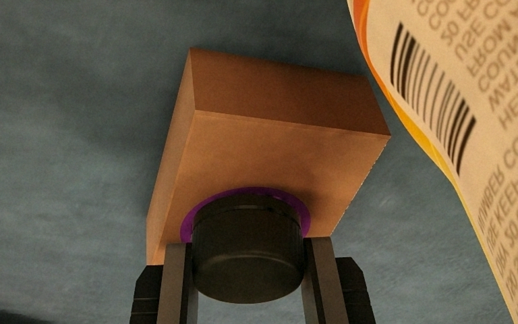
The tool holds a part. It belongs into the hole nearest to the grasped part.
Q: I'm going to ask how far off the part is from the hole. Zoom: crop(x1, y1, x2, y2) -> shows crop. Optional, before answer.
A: crop(130, 100, 330, 300)
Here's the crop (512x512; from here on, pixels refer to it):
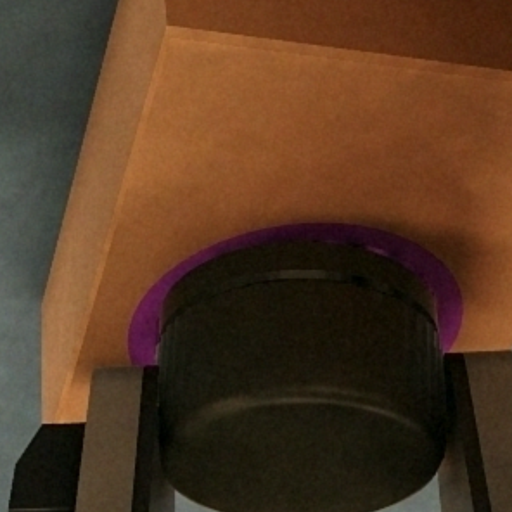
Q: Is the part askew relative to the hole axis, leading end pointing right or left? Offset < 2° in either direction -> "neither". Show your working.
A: Leading end at (298,317)
10 mm back along its center line: (299,401)
If it were straight, that would be at (310,396)
The difference has a component of 11.3 px left
At about 9.95 px/mm, that's 11.3 / 9.95 = 1.1 mm
Its rear end leans asin(1.1 / 10) = 6° that way, so its leading end points right
So: right
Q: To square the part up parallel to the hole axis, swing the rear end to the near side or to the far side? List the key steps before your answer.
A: If it were straight, the part would be seen about 53° from end-on
It's seen about 58° from end-on
Its rear end leans 58 - 53 = 5° to the far side, so its leading end points to the near side
So: near side
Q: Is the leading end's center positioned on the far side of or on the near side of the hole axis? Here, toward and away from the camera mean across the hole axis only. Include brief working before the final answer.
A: Leading end at (298,317), hole at (297,333)
Gap along the axis ≈ 2.1 mm
Pushed straight in, it lands at (296,301)
Its miss has a component of 31.9 px to the near side
Scale that way ≈ 5.63 px/mm
Offset = 31.9 / 5.63 = 5.7 mm
So: near side
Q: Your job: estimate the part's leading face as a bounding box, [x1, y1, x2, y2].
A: [160, 237, 435, 386]
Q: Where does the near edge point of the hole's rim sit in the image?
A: (283,242)
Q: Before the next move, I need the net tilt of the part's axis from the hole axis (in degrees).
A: 8°
